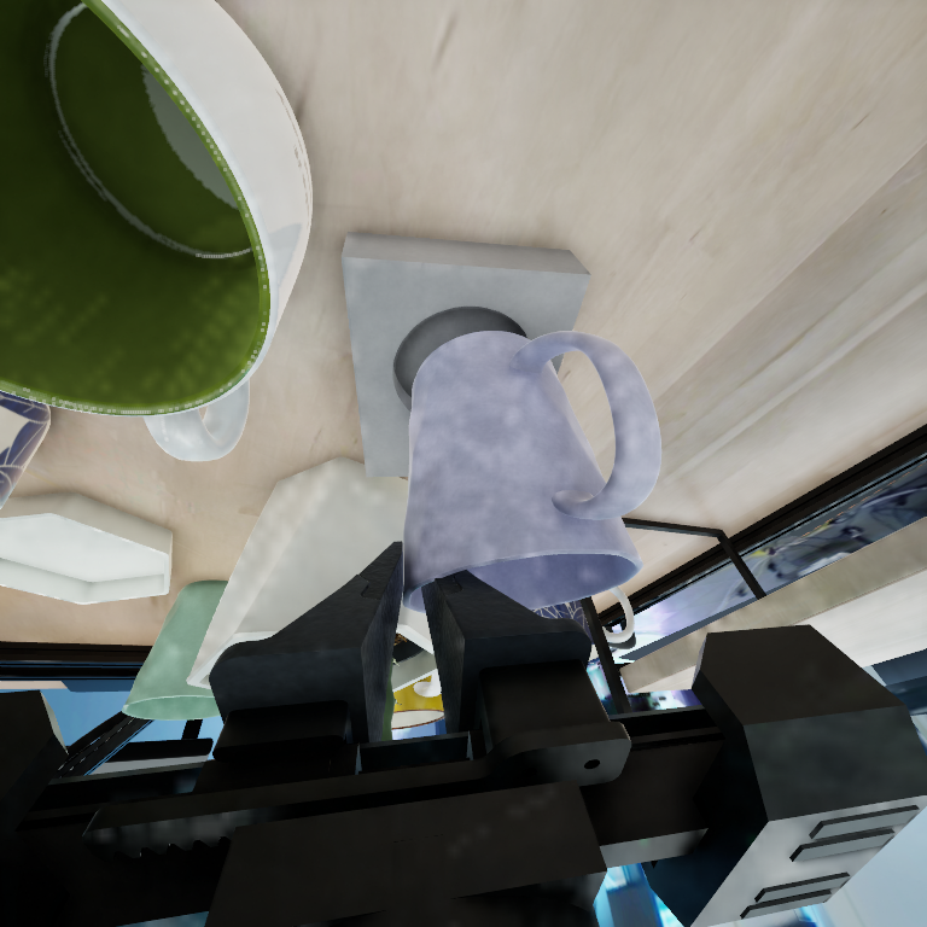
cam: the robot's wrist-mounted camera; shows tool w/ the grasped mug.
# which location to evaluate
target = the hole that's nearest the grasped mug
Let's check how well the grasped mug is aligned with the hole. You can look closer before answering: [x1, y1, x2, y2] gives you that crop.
[290, 220, 820, 750]
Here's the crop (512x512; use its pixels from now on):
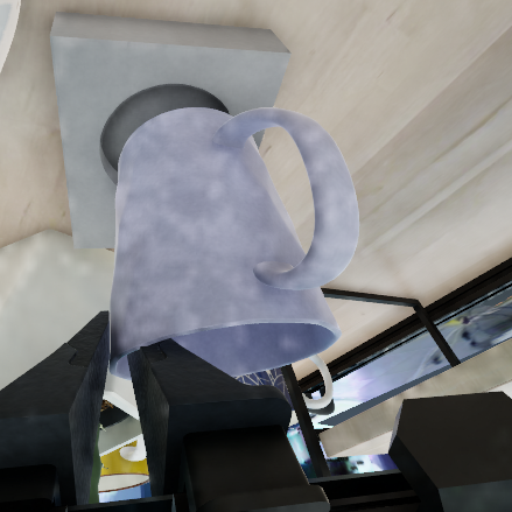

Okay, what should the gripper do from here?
Tilt the grasped mug's tail end 3° to the right and 10° toward the viewer, pivoting on its leading end. Shift the grasped mug 7 mm to the left and 3 mm toward the viewer. Then slide it straight in.

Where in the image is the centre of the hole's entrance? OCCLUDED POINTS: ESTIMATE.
x=169, y=150

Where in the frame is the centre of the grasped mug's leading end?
x=186, y=161

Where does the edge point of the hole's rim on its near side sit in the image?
x=152, y=86

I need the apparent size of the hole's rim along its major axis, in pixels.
138

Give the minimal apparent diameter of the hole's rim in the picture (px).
116

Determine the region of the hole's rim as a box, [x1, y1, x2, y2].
[99, 83, 236, 201]

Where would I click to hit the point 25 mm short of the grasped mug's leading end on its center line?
x=193, y=199

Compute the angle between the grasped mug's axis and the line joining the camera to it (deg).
48

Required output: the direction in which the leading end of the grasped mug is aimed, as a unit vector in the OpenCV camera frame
[-0.11, -0.85, 0.52]

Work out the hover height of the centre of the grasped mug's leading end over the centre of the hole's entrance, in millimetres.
8

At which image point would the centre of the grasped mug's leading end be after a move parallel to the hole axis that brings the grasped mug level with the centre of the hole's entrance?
x=184, y=152

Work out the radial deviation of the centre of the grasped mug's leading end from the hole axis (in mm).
8
